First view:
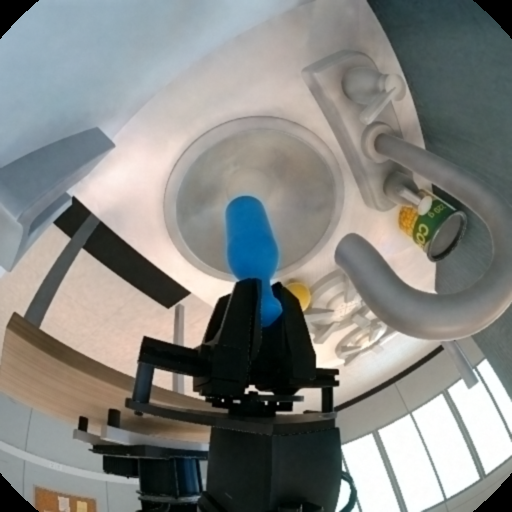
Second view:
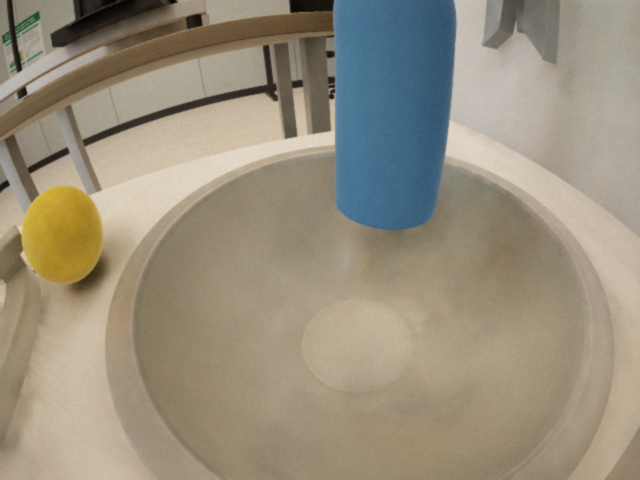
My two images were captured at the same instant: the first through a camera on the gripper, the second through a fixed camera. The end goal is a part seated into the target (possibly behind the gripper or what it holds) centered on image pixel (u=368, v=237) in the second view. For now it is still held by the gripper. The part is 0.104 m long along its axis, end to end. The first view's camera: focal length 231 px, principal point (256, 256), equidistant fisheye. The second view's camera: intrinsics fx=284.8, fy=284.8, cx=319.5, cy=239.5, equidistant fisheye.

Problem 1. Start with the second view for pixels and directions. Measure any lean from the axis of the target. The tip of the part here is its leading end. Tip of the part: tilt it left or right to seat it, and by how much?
Right by 2°

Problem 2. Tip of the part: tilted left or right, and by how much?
Left by 2°

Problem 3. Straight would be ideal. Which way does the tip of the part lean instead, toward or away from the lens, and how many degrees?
Toward the lens, 4°

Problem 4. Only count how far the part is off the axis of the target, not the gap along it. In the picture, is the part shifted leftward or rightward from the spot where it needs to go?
It's shifted rightward.

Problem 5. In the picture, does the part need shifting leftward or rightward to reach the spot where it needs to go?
It needs shifting leftward.

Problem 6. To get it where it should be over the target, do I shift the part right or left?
left

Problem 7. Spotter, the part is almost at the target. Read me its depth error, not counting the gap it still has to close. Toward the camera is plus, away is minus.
-13.0 mm
